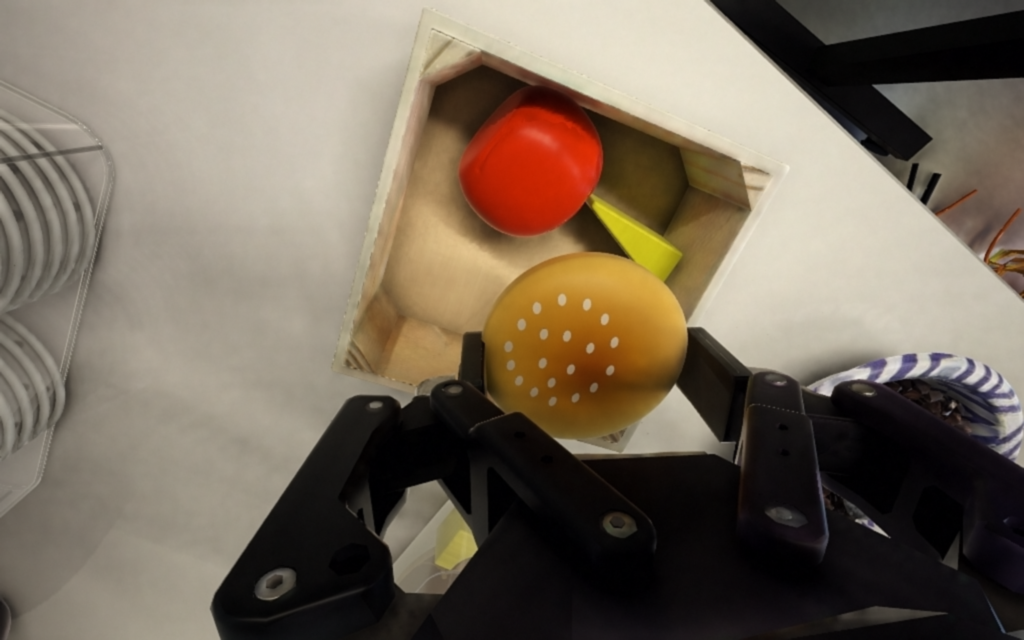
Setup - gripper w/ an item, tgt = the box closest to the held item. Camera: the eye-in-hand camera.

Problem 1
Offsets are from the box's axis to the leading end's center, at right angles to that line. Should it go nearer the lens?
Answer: Yes

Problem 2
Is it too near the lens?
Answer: No

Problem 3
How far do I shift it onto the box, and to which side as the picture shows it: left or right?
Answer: 5 mm to the left
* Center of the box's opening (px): [542, 276]
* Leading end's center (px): [579, 345]
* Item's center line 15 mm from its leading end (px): [588, 368]
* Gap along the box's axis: 0.024 m
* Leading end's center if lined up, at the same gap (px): [549, 302]
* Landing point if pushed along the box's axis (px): [569, 315]
